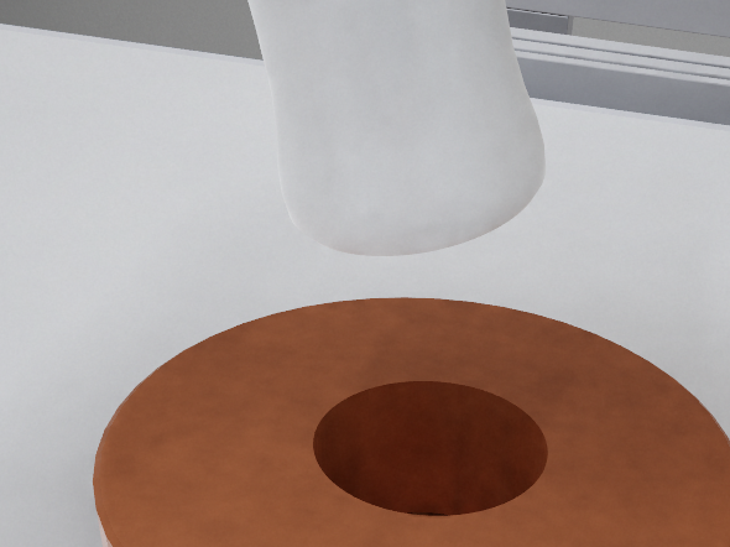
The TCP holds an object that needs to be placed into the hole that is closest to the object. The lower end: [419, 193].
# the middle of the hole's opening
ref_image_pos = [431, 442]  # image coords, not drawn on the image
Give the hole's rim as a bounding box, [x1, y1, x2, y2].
[313, 381, 547, 515]
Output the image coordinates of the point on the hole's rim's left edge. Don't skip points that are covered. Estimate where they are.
[313, 437]
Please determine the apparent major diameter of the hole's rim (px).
234
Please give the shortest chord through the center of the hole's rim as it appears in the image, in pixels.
134
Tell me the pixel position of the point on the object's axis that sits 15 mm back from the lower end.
[392, 66]
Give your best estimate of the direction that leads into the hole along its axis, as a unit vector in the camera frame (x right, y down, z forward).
[-0.10, 0.80, 0.59]
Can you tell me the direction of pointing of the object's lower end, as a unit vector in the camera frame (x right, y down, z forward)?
[0.12, 0.73, 0.67]
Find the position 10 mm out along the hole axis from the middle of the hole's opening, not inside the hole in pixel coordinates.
[435, 380]
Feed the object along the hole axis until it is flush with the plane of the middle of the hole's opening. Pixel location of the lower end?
[409, 441]
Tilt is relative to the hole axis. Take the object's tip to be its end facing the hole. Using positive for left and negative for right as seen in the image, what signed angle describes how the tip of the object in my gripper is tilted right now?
-13°
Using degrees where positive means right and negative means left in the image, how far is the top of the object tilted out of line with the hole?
-13°
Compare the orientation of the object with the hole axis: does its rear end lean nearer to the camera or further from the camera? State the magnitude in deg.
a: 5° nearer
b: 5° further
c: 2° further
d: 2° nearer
a
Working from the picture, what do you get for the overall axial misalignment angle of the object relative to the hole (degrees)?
14
